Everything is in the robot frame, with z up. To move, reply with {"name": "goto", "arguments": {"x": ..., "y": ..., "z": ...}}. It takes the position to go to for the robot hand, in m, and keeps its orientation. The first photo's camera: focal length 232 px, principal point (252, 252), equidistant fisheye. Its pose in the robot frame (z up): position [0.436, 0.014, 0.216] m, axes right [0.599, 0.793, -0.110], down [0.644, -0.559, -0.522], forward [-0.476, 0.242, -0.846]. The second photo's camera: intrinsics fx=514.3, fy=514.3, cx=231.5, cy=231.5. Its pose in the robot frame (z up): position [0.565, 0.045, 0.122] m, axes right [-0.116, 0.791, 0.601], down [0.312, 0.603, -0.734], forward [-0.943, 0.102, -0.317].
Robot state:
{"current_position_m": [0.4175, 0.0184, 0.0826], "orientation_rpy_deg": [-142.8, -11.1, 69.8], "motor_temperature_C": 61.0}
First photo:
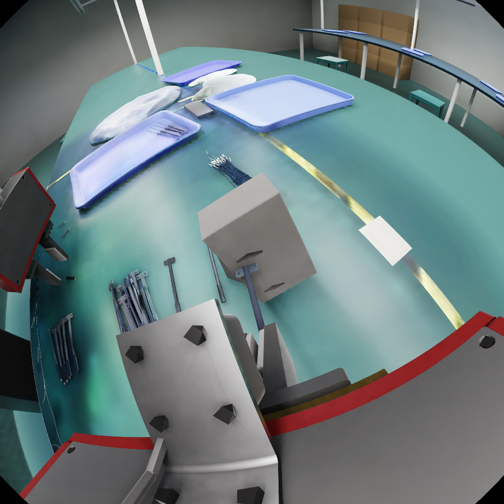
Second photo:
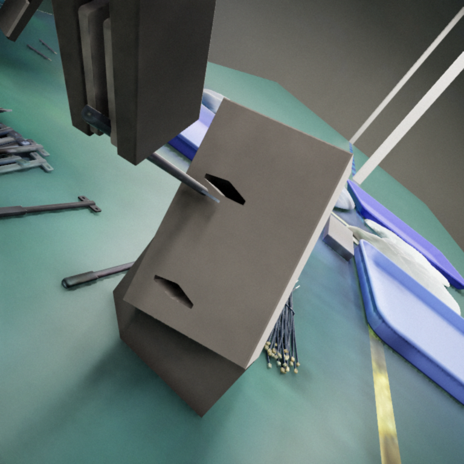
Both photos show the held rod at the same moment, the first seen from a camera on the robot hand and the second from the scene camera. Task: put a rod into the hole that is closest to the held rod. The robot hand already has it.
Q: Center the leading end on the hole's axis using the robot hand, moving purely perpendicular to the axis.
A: {"name": "goto", "arguments": {"x": 0.4175, "y": 0.0241, "z": 0.0896}}

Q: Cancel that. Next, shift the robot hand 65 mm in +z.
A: {"name": "goto", "arguments": {"x": 0.4175, "y": 0.0184, "z": 0.1476}}

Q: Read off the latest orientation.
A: [-142.8, -11.1, 69.8]
